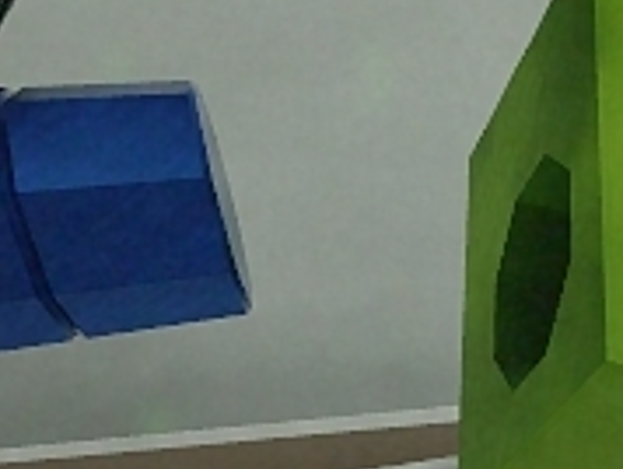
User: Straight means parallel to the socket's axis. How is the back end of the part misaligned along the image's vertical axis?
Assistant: Tilted down
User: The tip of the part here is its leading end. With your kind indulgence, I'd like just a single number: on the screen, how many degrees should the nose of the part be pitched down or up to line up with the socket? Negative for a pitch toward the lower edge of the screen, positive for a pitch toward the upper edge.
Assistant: -20°
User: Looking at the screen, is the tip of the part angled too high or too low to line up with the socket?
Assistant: Too high
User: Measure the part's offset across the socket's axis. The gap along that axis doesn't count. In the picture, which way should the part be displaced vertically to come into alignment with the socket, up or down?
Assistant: Down
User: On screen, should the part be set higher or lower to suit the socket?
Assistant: lower
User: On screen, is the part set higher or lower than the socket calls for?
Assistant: higher
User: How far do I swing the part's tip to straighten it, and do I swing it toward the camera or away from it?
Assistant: 4°, away from the camera
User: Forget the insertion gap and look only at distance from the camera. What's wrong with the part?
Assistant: Too far from the camera.
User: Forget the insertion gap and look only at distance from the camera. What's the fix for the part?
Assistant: Move it toward the camera.
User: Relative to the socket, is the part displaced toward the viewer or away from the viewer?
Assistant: Away from the viewer
